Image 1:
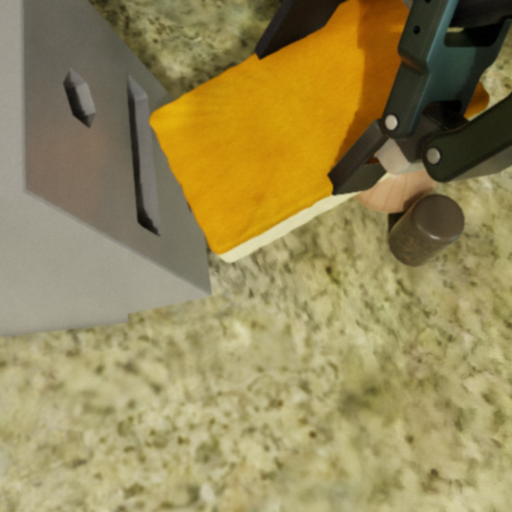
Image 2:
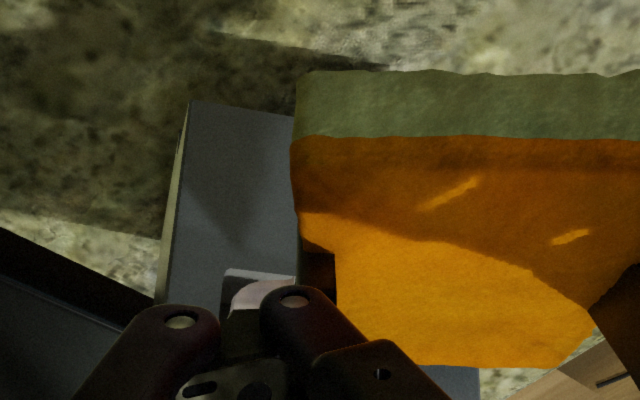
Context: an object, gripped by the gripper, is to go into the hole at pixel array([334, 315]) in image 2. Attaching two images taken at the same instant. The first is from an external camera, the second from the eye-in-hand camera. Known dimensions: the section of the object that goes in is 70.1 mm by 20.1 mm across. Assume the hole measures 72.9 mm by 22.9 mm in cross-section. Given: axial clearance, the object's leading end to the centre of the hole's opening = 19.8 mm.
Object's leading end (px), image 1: (183,189)
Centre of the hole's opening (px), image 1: (143,153)
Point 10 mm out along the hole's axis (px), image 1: (164,147)
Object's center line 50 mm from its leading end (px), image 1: (292,128)
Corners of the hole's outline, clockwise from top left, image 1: (125,69), (147,93), (161,238), (137,223)
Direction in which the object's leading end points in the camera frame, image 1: [-0.87, 0.49, 0.06]
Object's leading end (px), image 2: (435,336)
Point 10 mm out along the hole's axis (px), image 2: (343,306)
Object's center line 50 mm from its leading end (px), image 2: (457,271)
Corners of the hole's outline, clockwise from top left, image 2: (223,267), (439,293), (441,362), (216,339)
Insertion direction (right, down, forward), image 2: [-0.27, 0.39, 0.88]
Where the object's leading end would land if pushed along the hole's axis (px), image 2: (410,350)
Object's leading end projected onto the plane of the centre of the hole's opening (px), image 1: (138,201)

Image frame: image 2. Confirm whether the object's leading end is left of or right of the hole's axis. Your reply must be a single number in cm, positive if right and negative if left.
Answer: 2.5

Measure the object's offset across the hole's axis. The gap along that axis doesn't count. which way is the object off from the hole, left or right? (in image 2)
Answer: right

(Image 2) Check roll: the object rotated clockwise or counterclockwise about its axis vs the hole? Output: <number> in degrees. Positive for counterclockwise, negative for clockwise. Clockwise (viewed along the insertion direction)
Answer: -1

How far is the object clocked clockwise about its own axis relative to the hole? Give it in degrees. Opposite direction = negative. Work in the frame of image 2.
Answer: 1

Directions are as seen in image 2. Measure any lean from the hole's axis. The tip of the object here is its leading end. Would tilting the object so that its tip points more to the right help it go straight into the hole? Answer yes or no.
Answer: no

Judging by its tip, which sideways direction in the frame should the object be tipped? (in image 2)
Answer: Left

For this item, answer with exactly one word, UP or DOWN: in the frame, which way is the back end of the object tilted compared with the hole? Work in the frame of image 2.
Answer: UP

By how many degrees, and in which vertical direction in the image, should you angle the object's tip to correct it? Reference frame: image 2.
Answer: 4° up

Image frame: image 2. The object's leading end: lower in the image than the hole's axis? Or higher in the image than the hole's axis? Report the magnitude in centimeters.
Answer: Lower, 1.0 cm

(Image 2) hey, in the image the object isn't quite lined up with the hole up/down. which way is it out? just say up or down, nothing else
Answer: down

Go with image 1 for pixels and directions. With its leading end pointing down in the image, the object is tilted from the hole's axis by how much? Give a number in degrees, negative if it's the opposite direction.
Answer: 14
